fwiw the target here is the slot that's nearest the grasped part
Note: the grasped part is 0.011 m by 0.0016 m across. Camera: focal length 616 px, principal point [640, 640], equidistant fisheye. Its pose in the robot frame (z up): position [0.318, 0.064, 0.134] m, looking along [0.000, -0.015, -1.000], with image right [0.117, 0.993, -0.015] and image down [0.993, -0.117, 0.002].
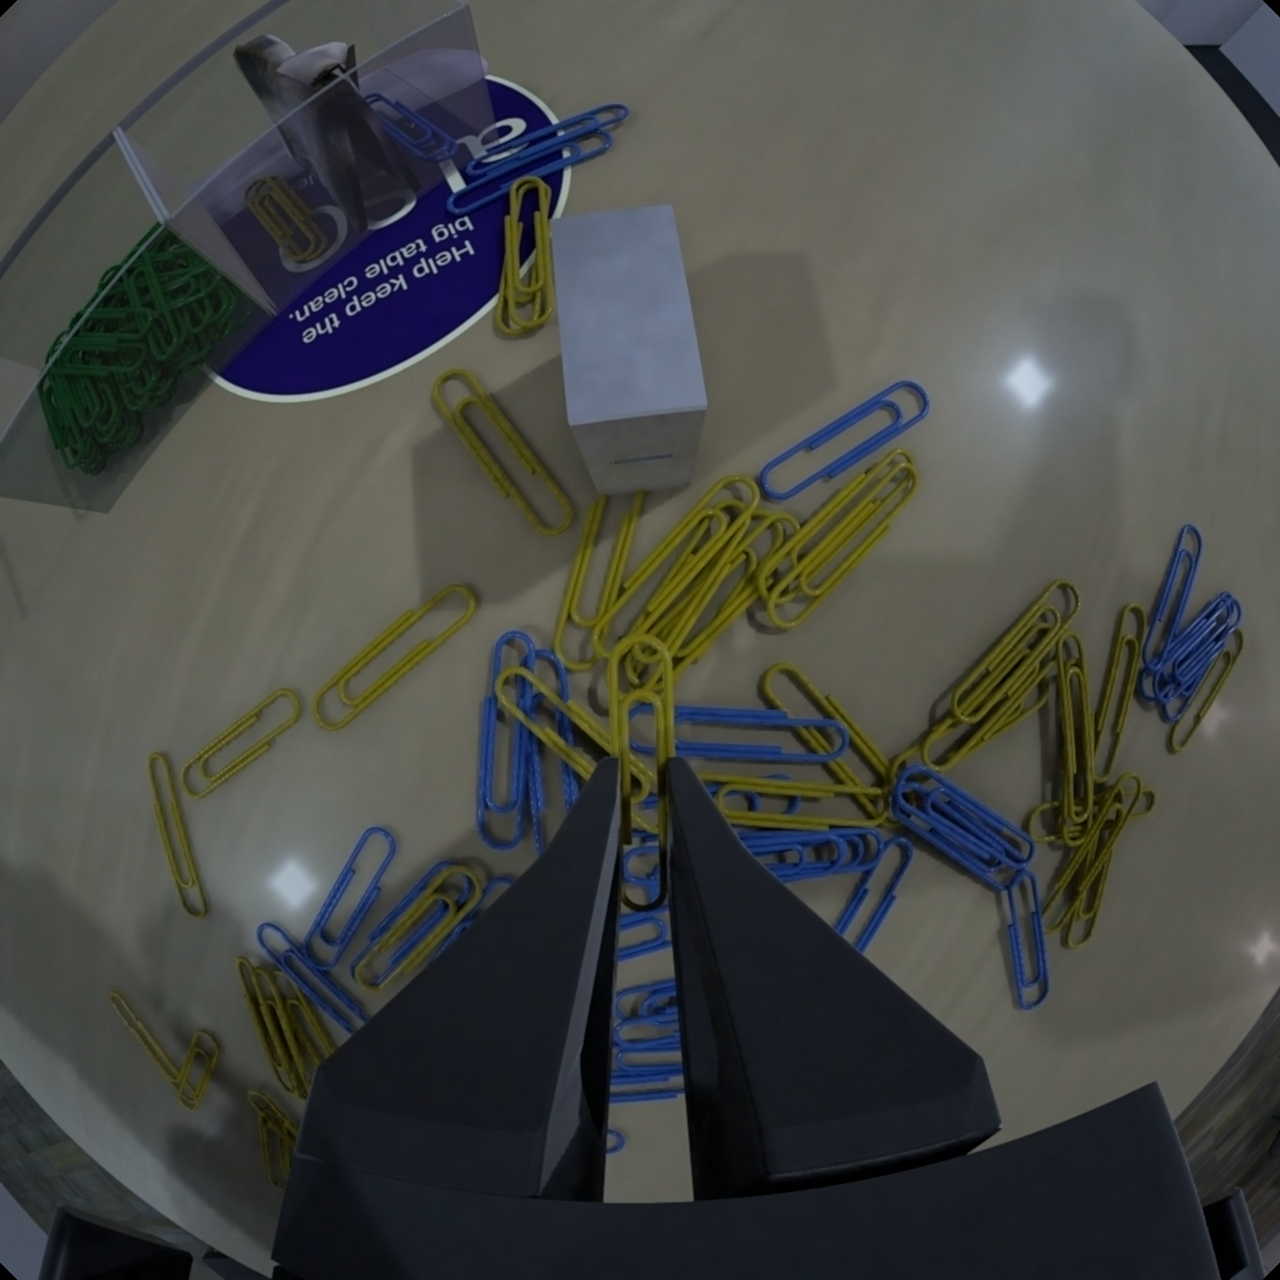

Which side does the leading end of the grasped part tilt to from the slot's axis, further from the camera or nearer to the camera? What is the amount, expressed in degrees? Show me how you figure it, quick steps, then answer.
If it were straight, the grasped part would be seen about 89° from end-on
It's seen about 89° from end-on
Its back end leans 89 - 89 = 0°
Final answer: 0°

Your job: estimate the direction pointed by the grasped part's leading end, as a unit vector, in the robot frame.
[-1.00, 0.09, -0.01]

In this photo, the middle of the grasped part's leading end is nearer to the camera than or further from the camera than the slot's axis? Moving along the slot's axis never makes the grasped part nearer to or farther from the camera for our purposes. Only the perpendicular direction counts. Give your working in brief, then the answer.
Leading end at [639, 633], slot at [641, 459]
Gap along the axis ≈ 31.5 mm
Pushed straight in, it lands at [618, 455]
Its miss has a component of 6.6 px nearer to the camera
Scale that way ≈ 1.61 px/mm
Offset = 6.6 / 1.61 = 4.1 mm
Final answer: nearer

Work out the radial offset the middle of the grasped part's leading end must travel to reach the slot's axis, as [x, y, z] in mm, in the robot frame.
[0.0, 4.1, -4.1]

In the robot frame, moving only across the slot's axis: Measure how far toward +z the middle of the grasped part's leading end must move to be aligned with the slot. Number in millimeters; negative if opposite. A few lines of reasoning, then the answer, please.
Move to the right ≈ 4.1 mm, along [0.00, 1.00, 0.00]
Move further from the camera ≈ 4.1 mm, along [0.00, 0.00, -1.00]
z: 4.1 × 0.0 + 4.1 × -1.0 = -4.1 mm
Final answer: -4.1

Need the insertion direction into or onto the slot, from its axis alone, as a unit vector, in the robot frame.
[-1.00, 0.00, 0.00]

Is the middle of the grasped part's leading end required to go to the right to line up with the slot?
yes

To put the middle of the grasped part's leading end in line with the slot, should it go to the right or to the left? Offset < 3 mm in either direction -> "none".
right

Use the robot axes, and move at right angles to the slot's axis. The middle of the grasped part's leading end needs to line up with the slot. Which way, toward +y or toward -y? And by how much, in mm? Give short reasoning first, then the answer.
Move to the right ≈ 4.1 mm, along [0.00, 1.00, 0.00]
Move further from the camera ≈ 4.1 mm, along [0.00, 0.00, -1.00]
y: 4.1 × 1.0 + 4.1 × 0.0 = 4.1 mm
Final answer: 4.1 mm +y

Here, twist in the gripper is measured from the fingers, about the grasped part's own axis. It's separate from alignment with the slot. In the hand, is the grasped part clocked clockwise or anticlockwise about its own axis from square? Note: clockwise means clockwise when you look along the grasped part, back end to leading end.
anticlockwise

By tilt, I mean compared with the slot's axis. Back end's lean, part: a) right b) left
b

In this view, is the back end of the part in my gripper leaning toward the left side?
Yes

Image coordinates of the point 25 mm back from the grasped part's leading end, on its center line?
[643, 778]

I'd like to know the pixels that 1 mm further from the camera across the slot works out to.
1.6

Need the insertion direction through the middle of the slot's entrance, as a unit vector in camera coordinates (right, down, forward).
[-0.12, -0.99, 0.00]

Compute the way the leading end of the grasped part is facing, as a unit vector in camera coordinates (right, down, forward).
[-0.03, -1.00, 0.01]

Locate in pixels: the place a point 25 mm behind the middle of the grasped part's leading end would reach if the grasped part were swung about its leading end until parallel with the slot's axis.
[656, 777]

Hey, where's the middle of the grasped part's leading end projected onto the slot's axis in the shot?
[662, 631]
